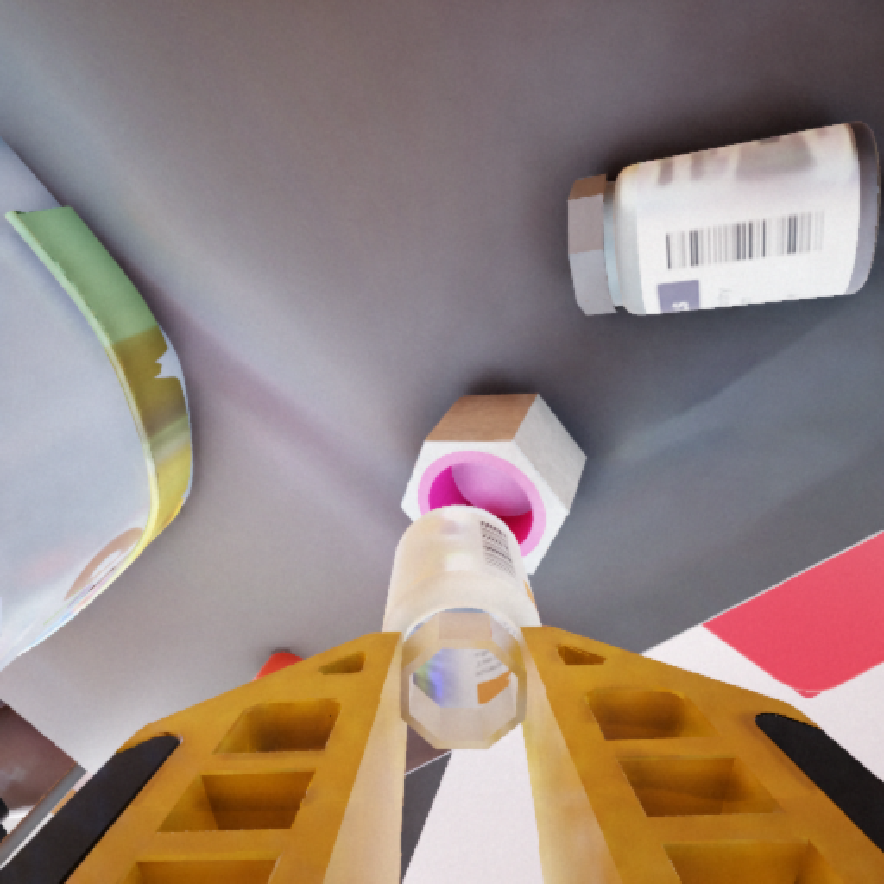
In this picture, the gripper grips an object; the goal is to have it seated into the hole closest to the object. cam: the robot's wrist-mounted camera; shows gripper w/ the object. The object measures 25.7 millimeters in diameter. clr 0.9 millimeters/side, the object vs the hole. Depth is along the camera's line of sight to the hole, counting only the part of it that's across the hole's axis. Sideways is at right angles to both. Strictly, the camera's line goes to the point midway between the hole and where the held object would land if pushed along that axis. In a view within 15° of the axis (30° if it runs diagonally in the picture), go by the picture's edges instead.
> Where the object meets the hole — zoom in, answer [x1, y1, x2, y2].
[220, 300, 710, 790]
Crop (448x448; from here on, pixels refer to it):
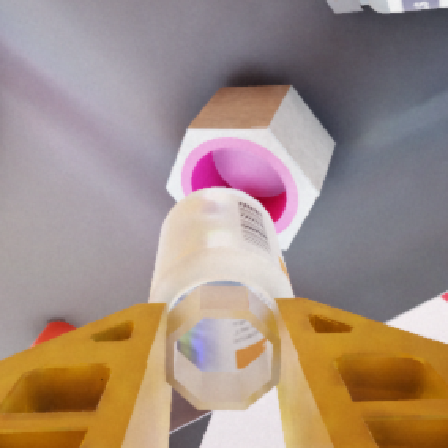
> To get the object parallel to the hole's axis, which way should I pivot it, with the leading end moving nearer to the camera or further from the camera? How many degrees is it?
21° nearer
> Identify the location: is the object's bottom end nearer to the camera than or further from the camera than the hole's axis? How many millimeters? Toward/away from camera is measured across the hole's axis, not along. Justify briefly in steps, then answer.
Leading end at (218, 239), hole at (237, 191)
Gap along the axis ≈ 30.8 mm
Pushed straight in, it lands at (255, 168)
Its miss has a component of 28.3 px nearer to the camera
Scale that way ≈ 2.95 px/mm
Offset = 28.3 / 2.95 = 9.6 mm
Answer: 9.6 mm nearer
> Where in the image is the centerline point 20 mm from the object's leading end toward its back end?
(220, 285)
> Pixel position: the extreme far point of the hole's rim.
(220, 224)
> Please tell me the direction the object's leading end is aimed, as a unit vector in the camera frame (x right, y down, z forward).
[0.00, -0.25, 0.97]
